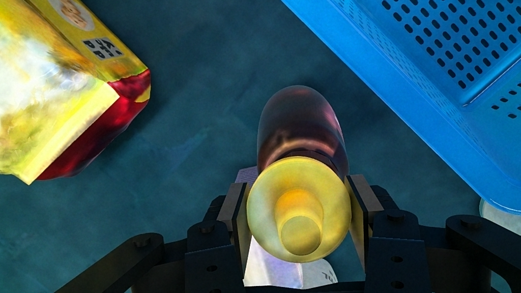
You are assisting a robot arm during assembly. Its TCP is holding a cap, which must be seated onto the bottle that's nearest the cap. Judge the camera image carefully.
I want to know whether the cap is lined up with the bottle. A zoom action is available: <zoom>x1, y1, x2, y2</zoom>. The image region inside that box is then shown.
<zoom>190, 93, 390, 293</zoom>
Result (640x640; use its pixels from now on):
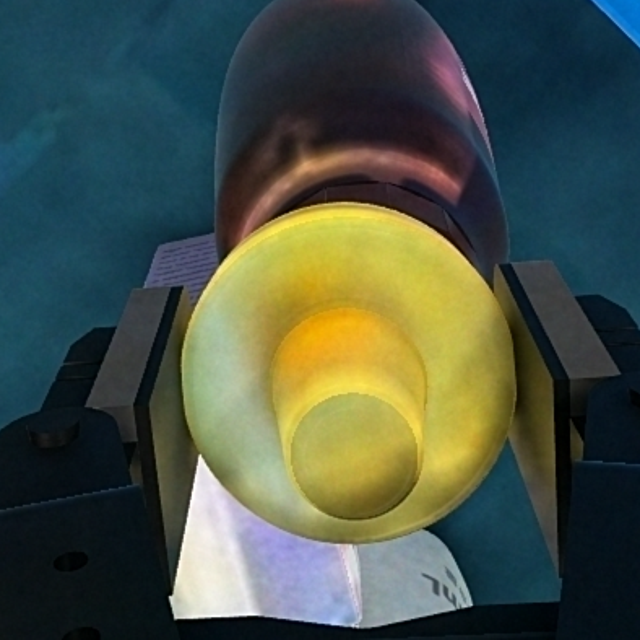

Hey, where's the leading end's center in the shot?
[344, 355]

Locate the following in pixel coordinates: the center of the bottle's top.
[368, 319]

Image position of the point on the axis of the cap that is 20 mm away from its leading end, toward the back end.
[348, 392]

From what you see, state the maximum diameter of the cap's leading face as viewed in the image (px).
309

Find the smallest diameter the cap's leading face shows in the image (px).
302

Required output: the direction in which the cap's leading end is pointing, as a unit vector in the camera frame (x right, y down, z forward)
[0.08, -0.06, 1.00]

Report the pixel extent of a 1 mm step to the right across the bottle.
7.1

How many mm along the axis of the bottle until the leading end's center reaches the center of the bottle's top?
14.8 mm

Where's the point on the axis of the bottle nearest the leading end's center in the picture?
[372, 367]

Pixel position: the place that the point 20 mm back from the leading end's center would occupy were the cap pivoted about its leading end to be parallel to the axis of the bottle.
[348, 433]

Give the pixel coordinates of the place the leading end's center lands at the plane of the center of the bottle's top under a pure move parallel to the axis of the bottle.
[342, 308]

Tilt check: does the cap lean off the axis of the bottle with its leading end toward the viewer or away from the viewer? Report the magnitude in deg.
14° away

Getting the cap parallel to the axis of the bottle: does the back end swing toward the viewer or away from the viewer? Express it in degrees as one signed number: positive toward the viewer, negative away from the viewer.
-14

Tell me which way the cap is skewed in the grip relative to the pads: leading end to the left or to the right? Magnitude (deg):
0°

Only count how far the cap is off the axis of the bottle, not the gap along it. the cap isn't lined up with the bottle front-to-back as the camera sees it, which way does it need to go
back, away from the camera

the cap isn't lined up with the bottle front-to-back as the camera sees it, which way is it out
forward, toward the camera

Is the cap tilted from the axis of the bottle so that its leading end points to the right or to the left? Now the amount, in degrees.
1° left

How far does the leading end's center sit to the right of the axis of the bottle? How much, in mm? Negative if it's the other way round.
-3.5

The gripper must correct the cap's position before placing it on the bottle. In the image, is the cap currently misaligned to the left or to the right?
To the left

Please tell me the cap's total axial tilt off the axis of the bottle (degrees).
14
